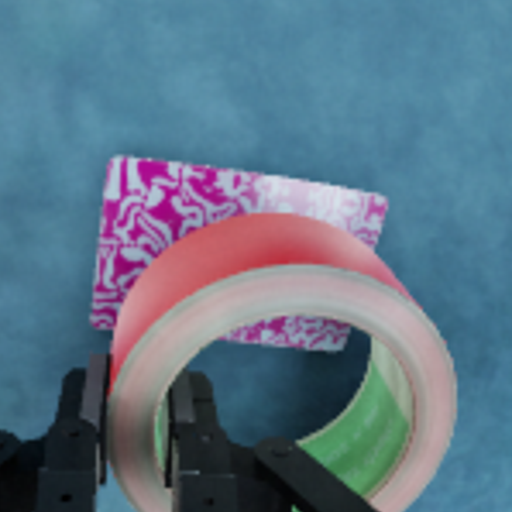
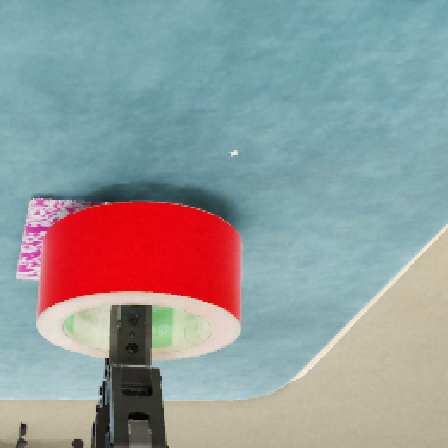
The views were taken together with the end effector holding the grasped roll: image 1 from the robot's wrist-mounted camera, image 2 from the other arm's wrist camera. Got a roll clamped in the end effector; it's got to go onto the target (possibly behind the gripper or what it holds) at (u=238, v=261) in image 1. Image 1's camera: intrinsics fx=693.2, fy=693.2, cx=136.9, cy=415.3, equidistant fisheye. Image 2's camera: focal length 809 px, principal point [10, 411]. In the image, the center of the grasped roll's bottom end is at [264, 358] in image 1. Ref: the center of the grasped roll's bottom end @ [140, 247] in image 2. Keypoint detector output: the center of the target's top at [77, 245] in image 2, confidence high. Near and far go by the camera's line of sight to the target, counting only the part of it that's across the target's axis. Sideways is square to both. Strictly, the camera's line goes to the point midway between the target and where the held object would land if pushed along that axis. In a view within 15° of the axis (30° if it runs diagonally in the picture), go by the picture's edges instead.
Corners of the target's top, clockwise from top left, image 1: [108, 158], [389, 197], [343, 351], [90, 328]
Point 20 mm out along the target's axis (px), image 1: [250, 289]
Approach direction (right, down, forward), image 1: [-0.04, -0.60, 0.80]
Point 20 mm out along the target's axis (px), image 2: [77, 280]
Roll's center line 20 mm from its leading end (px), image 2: [138, 284]
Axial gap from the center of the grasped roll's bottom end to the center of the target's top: 7.0 mm
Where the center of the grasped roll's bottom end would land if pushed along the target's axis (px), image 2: [139, 235]
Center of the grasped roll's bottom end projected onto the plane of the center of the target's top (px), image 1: [260, 347]
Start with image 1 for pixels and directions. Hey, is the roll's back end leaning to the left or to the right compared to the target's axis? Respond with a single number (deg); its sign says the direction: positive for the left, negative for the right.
+1
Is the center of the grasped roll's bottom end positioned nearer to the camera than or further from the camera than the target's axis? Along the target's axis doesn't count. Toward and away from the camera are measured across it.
Further
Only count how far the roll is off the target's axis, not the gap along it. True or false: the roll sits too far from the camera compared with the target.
True
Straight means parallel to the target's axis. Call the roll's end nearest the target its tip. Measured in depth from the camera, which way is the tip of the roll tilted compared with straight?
Away from the camera
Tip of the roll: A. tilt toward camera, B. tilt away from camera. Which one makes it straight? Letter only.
A
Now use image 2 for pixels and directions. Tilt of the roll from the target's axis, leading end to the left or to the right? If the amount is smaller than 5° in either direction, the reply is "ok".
ok
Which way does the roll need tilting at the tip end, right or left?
Left
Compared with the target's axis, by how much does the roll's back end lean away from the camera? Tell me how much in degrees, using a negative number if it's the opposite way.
+3
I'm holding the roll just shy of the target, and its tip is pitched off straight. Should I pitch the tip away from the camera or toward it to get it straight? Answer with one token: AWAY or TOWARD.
AWAY
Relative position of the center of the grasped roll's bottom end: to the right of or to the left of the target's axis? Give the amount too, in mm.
Right, 32.4 mm
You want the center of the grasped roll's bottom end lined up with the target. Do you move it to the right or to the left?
Left
